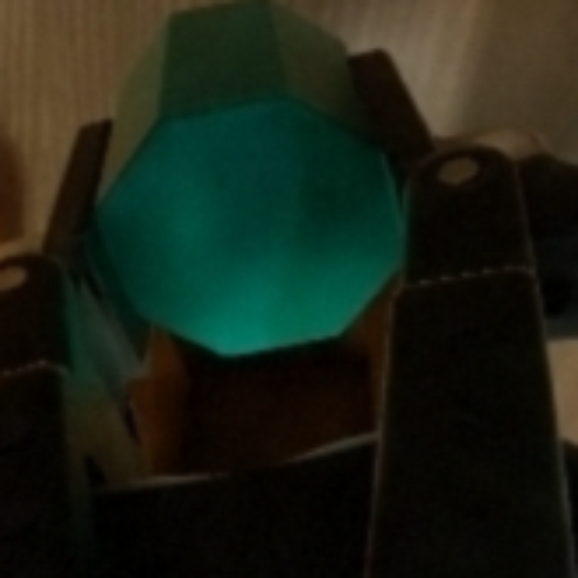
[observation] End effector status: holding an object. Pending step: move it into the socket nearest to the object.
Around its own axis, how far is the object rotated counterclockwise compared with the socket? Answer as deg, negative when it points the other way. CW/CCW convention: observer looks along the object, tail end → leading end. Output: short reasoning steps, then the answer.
Across its leading end, its midline runs from (213, 276) to (331, 253)
Matched to the socket, that would run from (213, 272) to (332, 258)
So it's rolled about 8° counterclockwise
=> 8
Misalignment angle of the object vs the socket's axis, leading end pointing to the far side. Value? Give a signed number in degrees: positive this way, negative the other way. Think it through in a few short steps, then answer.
If it were straight, the object would be seen about 40° from end-on
It's seen about 54° from end-on
Its tail end leans 54 - 40 = 14° to the far side, so its leading end points to the near side
=> -14
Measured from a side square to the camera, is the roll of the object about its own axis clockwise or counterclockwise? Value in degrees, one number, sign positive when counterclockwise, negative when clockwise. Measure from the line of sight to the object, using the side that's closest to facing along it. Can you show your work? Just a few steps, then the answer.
Across its leading end, its midline runs from (213, 276) to (331, 253)
Square to the camera, that would run from (213, 278) to (330, 251)
So it's rolled about 4° clockwise
=> -4
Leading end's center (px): (272, 265)
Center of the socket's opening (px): (260, 405)
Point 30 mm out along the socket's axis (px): (224, 316)
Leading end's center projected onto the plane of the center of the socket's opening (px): (310, 391)
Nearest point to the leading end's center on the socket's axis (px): (211, 282)
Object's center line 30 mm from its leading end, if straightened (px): (232, 124)
